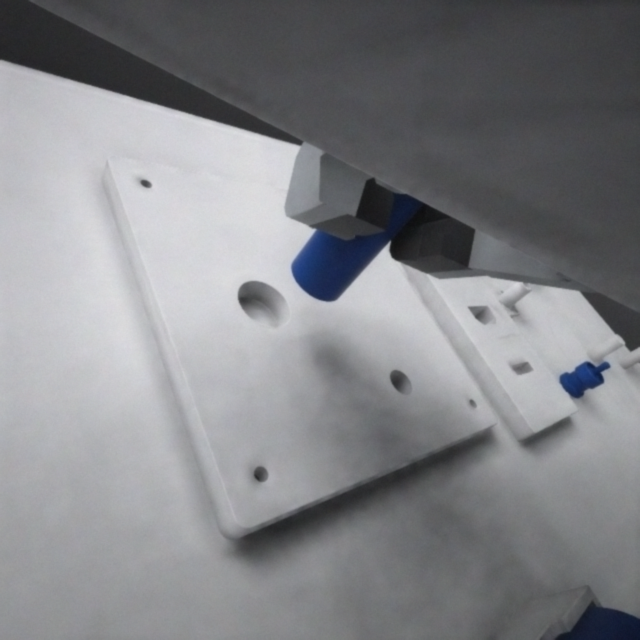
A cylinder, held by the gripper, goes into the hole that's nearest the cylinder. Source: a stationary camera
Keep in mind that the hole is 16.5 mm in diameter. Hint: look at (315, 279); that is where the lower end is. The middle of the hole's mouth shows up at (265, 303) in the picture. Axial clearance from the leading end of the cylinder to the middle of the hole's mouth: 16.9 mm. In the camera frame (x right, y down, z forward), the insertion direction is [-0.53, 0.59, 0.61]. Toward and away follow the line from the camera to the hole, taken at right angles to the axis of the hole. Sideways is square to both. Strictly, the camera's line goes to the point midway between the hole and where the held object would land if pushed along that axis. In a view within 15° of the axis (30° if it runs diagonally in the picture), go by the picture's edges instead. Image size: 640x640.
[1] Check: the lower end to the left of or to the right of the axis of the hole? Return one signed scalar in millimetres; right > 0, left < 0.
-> 7

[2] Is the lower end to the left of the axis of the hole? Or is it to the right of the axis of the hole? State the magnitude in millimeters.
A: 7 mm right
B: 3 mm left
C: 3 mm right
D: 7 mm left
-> A

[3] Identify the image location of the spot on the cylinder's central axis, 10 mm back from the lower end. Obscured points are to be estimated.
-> (336, 254)

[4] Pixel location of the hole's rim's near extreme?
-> (252, 318)

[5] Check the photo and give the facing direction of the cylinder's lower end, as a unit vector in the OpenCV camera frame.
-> [-0.53, 0.59, 0.61]

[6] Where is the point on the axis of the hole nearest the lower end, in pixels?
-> (294, 264)

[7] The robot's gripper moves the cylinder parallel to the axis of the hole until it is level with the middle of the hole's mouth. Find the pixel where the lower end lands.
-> (284, 317)

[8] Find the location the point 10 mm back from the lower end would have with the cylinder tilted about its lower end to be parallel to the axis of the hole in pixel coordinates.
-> (336, 254)

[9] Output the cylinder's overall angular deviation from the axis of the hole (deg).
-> 0
